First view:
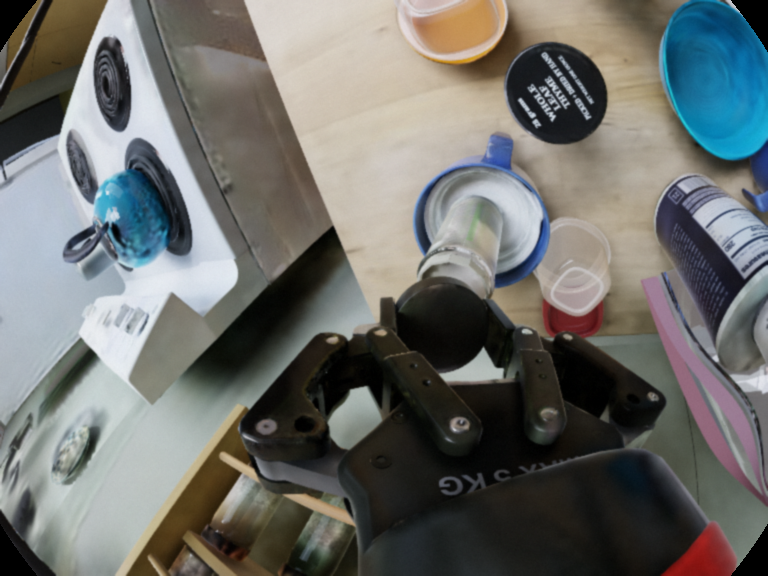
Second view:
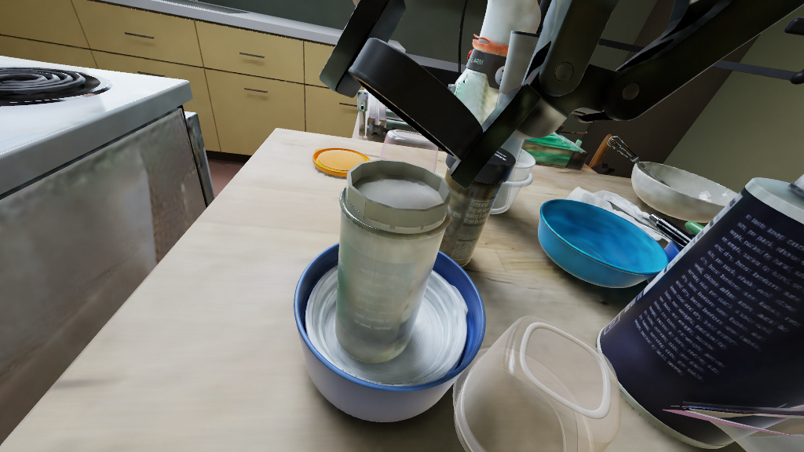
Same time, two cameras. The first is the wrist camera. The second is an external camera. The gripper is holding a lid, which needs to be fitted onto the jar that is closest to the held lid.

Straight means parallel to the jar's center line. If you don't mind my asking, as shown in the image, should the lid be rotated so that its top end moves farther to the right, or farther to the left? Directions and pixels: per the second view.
Its top end should move 26° farther to the left.
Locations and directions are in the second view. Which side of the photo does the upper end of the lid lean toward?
The right.
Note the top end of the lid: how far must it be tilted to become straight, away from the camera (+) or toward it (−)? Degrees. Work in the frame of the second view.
-19°
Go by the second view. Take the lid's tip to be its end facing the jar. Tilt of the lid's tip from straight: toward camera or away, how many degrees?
Toward, 19°
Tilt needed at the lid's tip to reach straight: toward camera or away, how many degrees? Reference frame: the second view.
Away, 19°
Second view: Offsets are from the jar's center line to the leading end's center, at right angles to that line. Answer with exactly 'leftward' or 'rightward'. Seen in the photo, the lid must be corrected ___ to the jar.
rightward
